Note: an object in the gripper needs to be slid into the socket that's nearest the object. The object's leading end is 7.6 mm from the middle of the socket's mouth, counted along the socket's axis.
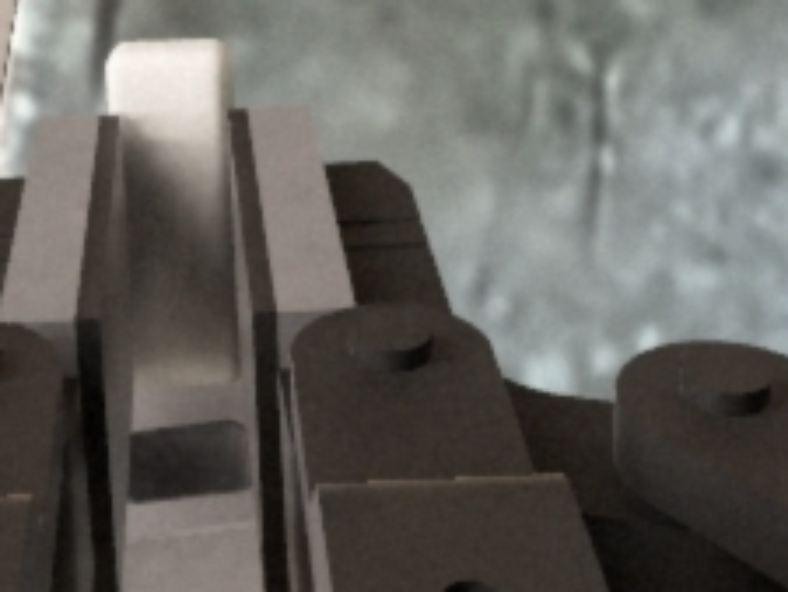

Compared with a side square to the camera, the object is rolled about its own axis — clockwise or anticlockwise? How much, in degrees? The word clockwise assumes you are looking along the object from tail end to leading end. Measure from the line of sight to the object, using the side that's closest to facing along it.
clockwise, 6.6°
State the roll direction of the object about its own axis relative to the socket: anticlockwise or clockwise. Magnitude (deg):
clockwise, 12.2°
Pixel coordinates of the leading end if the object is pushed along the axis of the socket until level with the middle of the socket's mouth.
[189, 437]
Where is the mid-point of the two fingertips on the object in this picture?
[179, 258]
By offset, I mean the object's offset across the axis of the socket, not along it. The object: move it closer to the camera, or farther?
Closer
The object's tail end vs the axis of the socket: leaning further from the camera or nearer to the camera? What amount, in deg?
further, 27.1°
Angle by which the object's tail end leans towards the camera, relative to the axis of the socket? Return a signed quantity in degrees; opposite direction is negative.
-27.1
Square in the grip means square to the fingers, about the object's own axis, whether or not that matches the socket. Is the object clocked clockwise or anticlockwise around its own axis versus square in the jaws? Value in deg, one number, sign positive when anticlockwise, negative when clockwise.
-5.7
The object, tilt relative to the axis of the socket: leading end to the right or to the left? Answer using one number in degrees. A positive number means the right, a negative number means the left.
0.1
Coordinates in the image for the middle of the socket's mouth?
[183, 461]
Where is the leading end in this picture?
[186, 376]
